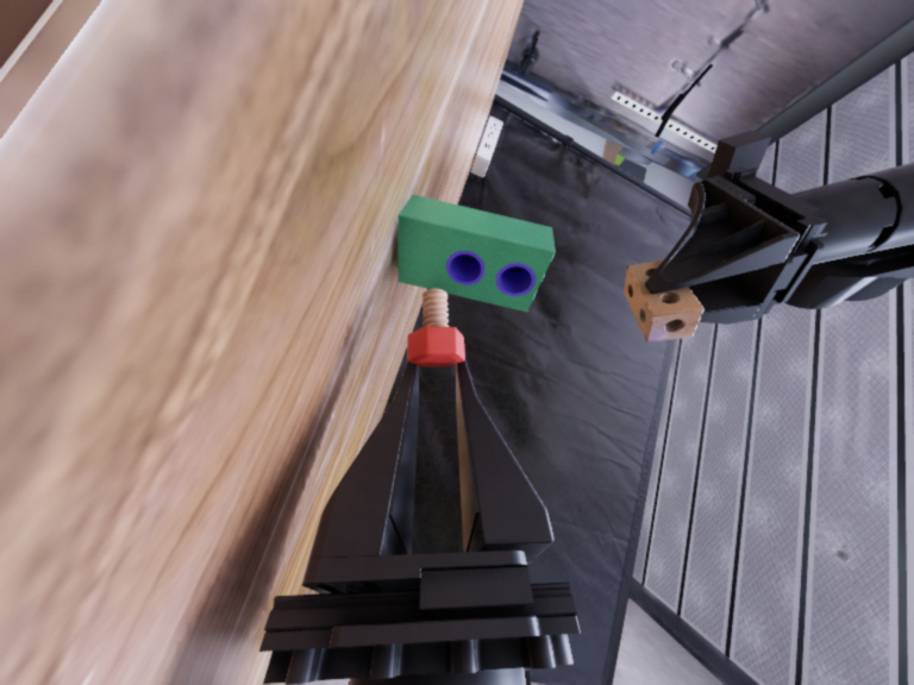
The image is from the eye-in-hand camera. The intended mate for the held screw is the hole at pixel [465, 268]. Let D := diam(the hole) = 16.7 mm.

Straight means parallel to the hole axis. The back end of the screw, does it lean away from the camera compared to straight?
Yes
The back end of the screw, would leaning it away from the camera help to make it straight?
No
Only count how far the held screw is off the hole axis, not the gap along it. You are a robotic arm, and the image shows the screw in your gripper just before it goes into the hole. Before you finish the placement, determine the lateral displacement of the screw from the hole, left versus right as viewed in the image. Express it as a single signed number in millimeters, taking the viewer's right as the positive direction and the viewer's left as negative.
-10.9 mm
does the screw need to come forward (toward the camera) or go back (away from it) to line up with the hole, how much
forward, 4.1 mm
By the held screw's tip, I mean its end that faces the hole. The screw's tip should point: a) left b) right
b
